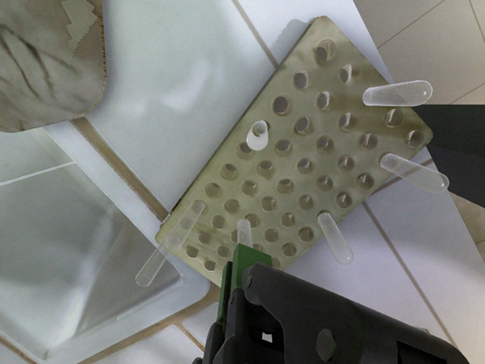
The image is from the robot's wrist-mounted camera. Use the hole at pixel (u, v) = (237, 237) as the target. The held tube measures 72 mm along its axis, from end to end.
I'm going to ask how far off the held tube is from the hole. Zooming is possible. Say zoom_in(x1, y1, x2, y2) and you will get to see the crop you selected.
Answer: zoom_in(190, 180, 290, 280)
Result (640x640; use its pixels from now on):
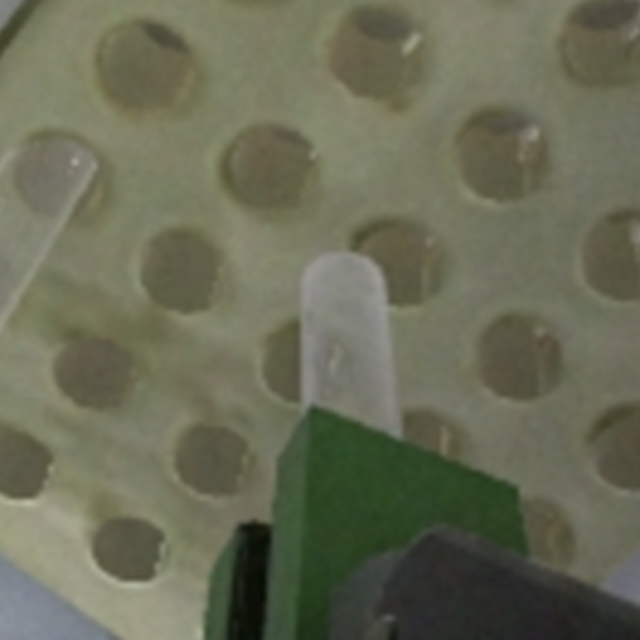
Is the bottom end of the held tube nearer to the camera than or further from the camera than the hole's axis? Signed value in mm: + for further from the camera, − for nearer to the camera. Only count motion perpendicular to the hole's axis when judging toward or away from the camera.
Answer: -14.7
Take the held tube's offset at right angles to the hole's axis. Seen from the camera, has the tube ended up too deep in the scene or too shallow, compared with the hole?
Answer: Too shallow
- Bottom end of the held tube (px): (342, 286)
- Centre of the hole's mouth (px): (304, 368)
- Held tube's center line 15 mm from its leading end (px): (346, 350)
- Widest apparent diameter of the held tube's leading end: 85 px
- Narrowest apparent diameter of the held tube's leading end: 73 px
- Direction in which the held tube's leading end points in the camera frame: [-0.03, -0.35, 0.94]
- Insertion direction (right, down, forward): [0.09, -0.34, 0.94]
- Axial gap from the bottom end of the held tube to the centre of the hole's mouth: 1.3 mm
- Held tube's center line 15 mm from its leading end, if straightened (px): (331, 349)
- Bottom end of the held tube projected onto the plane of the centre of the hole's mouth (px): (343, 281)
